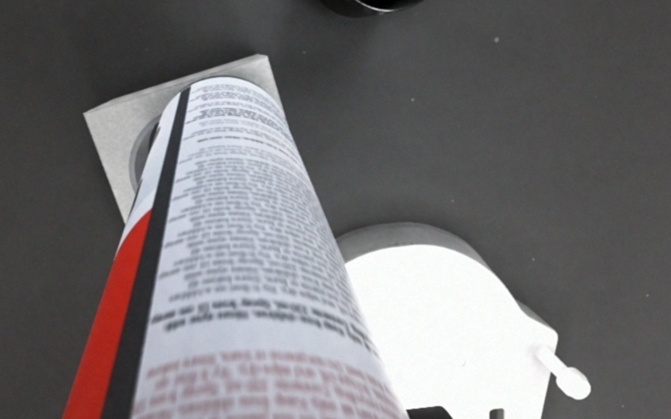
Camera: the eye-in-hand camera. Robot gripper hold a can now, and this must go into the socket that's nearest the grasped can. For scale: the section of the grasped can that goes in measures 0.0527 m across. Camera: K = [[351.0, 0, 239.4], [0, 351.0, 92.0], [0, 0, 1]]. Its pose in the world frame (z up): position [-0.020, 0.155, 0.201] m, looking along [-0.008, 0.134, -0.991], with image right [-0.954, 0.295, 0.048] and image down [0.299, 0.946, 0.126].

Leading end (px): [222, 132]
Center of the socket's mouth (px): [194, 168]
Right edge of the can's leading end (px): [282, 139]
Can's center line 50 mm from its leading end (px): [225, 214]
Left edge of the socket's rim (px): [134, 161]
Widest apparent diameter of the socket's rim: 118 px
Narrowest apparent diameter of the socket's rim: 112 px
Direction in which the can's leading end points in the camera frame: [-0.06, -0.37, 0.93]
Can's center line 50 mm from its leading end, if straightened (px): [222, 175]
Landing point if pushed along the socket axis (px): [222, 127]

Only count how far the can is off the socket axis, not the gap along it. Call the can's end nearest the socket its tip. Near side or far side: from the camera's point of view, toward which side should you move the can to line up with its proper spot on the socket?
Far side

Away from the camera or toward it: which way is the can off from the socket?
toward

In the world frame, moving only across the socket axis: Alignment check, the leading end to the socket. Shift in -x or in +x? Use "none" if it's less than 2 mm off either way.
+x

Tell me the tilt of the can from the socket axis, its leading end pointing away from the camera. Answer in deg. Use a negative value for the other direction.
-14

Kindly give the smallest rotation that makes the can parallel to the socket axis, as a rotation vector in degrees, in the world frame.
[14, -3, 0]

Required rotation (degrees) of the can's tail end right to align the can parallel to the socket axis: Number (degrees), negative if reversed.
-3

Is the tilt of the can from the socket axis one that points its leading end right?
No

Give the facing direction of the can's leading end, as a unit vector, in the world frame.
[-0.06, -0.24, -0.97]
